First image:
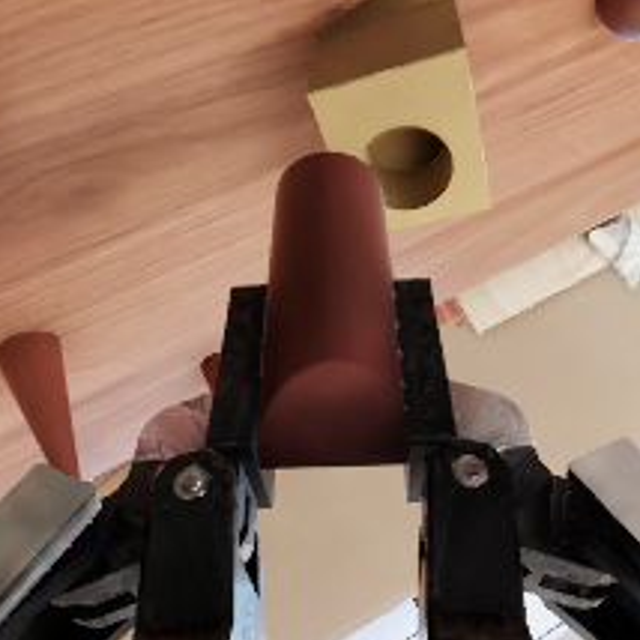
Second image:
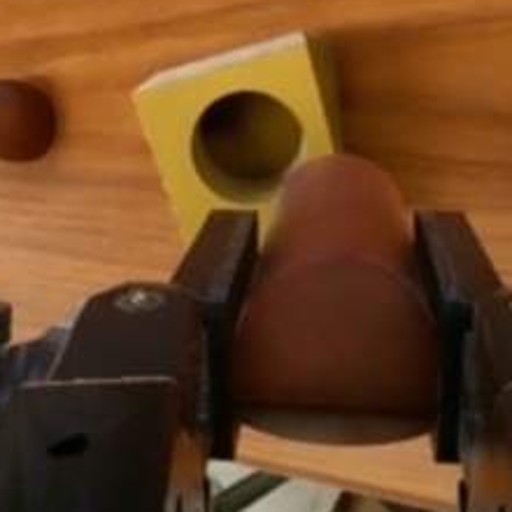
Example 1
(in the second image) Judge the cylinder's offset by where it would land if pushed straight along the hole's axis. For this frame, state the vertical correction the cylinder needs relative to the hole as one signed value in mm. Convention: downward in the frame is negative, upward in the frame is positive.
+8.7 mm
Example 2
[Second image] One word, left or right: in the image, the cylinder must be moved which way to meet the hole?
left
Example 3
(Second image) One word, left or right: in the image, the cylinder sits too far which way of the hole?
right
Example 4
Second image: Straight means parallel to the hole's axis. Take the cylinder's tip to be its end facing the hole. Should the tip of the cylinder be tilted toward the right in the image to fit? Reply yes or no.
no
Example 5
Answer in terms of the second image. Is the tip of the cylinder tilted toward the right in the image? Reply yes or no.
yes
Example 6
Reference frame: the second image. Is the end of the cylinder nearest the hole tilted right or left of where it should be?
right
